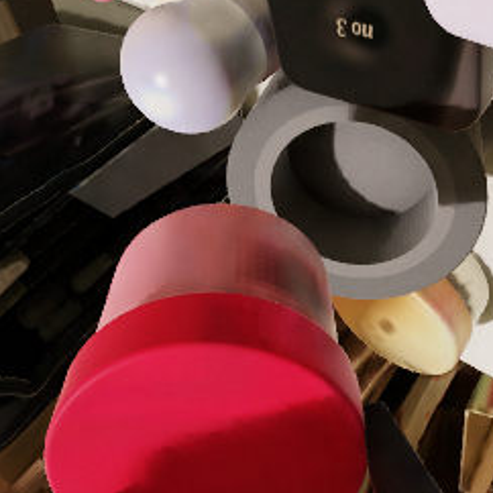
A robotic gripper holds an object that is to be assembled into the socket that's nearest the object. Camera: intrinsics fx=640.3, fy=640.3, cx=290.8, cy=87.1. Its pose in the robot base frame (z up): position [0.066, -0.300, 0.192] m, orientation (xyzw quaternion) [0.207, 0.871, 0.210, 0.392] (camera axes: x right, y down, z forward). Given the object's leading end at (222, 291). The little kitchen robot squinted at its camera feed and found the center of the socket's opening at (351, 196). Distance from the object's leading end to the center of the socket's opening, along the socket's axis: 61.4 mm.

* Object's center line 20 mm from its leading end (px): (217, 358)
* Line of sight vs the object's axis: 40°
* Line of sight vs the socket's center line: 34°
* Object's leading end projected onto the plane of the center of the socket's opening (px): (281, 159)
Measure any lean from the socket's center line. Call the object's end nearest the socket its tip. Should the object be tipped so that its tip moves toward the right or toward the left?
Its tip should move toward the right.
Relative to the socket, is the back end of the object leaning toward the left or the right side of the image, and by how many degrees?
Toward the right side, 14 degrees
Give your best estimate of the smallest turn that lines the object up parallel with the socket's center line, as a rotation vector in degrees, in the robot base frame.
[7, 13, 3]
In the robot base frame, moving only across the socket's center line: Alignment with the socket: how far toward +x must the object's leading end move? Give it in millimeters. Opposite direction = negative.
-11
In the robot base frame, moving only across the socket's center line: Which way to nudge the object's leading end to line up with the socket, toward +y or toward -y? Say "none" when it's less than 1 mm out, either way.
+y
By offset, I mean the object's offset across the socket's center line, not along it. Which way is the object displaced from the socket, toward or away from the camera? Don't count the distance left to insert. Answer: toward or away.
toward
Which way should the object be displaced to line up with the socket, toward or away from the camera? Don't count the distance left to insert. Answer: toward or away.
away
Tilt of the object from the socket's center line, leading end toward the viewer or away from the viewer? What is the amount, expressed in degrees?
Away, 5°
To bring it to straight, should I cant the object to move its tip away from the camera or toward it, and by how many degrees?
Tip toward the camera, 5°
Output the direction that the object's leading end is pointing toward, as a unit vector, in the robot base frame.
[0.66, -0.16, -0.73]
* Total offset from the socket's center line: 25 mm
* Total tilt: 15°
